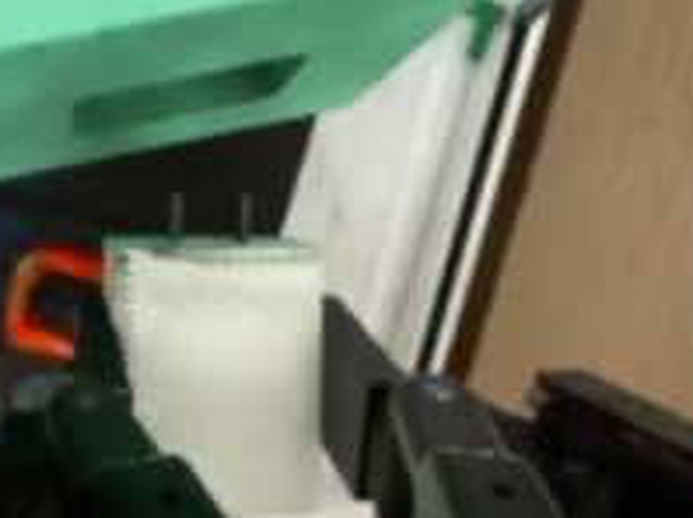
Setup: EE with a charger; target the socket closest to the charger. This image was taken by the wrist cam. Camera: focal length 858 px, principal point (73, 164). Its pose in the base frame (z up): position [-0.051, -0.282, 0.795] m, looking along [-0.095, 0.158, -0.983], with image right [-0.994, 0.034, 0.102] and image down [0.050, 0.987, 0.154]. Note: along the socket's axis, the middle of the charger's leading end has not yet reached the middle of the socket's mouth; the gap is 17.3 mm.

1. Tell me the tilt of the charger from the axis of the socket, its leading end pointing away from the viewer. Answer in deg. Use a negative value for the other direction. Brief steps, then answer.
If it were straight, the charger would be seen about 82° from end-on
It's seen about 92° from end-on
Its tail end leans 92 - 82 = 10° away from the viewer, so its leading end points toward the viewer
Answer: -10
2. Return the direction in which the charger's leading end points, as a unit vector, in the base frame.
[-0.06, -0.99, -0.15]
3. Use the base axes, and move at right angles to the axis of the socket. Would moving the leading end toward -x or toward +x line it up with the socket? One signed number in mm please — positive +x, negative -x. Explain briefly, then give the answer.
Move to the right ≈ -0.3 mm, along [-0.95, -0.23, 0.20]
Move away from the viewer ≈ -7.6 mm, along [-0.27, 0.32, -0.91]
x: -0.3 × -0.95 + -7.6 × -0.27 = 2.3 mm
Answer: 2.3
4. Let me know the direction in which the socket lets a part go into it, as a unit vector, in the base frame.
[0.14, -0.92, -0.37]
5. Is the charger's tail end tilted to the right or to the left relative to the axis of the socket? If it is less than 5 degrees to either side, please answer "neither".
left
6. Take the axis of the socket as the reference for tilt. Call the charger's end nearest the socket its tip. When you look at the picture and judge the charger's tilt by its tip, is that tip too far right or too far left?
The tip is too far right.
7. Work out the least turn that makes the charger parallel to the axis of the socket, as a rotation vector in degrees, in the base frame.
[13, -2, 11]
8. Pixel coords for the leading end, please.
(208, 194)
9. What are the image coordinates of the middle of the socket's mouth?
(183, 98)
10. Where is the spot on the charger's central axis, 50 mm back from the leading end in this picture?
(206, 460)
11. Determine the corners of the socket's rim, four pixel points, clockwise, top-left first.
(72, 100), (315, 50), (275, 96), (70, 139)
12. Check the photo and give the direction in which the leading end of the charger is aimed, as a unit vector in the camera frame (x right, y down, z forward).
[0.01, -1.00, 0.00]
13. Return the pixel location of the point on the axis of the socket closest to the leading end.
(206, 189)
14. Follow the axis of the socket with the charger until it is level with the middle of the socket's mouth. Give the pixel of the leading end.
(187, 107)
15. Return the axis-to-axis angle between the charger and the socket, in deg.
17 degrees
